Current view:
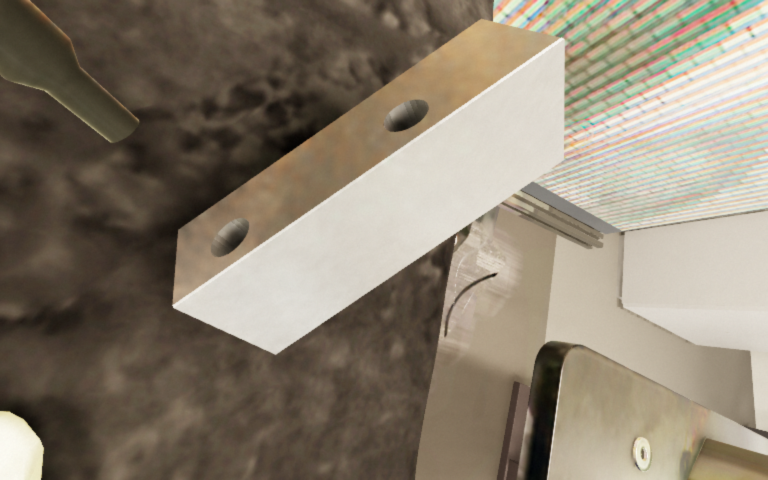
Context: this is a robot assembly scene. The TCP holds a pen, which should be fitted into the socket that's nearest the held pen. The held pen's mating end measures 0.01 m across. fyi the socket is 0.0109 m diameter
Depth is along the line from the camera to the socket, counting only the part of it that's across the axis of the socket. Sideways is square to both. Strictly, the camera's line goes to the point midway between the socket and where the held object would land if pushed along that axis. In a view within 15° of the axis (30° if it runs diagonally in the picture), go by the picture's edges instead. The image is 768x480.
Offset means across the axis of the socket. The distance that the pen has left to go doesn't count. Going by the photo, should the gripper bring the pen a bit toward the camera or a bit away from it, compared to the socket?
A bit toward the camera, 2.0 mm.
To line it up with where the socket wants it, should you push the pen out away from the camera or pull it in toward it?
Pull in
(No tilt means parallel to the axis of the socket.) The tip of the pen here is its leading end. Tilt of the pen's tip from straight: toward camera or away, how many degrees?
Away, 9°
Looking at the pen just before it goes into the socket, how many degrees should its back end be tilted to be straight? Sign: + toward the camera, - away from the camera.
-9°
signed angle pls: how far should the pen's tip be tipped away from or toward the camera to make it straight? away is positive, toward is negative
-9°
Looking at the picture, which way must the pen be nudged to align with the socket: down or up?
Down
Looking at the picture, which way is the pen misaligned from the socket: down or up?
Up
